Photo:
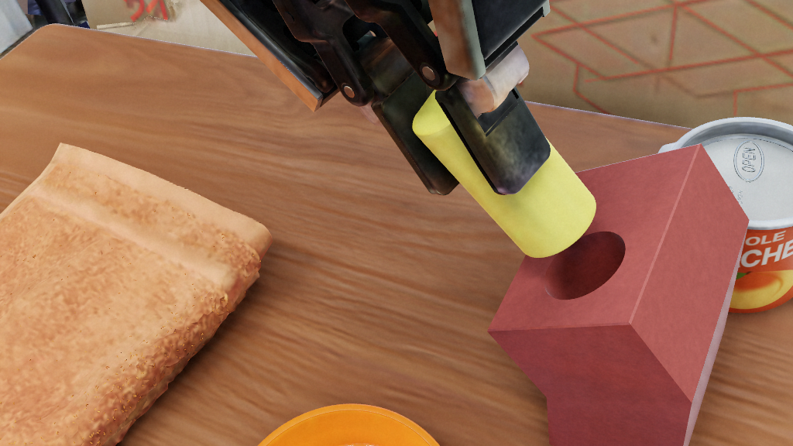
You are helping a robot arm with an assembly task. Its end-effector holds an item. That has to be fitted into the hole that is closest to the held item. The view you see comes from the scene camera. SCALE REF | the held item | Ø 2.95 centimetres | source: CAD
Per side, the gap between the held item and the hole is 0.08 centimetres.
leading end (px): (557,223)
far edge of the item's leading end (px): (542,204)
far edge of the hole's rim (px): (568,245)
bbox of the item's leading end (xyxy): [520, 190, 596, 258]
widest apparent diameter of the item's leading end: 89 px
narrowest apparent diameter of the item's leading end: 50 px
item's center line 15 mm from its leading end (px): (532,194)
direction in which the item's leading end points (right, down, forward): [0.64, 0.63, 0.44]
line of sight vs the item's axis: 56°
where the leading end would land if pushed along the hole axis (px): (584,258)

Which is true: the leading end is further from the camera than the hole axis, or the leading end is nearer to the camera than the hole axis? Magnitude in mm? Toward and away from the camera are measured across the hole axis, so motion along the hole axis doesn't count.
further, 3 mm

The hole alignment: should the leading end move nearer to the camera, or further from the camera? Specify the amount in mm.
nearer, 3 mm

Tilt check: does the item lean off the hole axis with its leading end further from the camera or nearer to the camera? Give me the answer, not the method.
further

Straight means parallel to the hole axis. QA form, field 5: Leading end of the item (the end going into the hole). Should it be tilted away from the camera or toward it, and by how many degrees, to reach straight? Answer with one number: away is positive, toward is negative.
-3°

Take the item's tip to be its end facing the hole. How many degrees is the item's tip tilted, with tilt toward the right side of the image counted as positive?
2°
